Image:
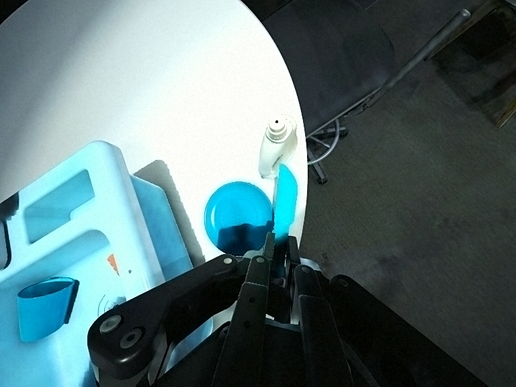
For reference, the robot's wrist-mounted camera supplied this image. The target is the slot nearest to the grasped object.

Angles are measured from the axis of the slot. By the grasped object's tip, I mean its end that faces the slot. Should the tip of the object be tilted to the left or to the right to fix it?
The tip should be tilted to the left.
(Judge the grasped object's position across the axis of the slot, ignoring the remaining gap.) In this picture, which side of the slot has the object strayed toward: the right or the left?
It has strayed toward the right.
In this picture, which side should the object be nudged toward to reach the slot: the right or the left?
It should be nudged toward the left.
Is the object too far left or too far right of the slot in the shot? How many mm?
Right, 1.4 mm
